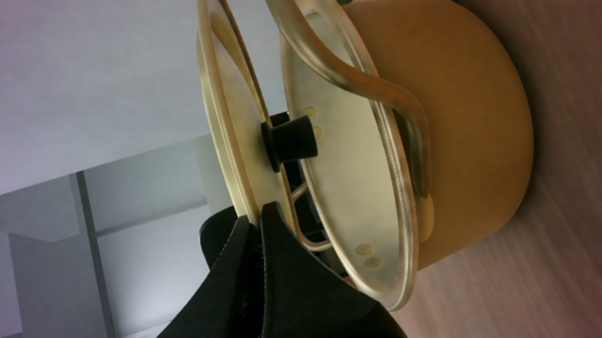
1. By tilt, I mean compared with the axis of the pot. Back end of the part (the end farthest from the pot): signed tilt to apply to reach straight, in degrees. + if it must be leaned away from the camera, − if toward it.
-11°
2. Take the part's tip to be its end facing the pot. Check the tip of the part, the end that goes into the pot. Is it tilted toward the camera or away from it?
Toward the camera
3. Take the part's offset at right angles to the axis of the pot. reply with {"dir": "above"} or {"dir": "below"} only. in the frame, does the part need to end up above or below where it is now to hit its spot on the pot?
{"dir": "below"}
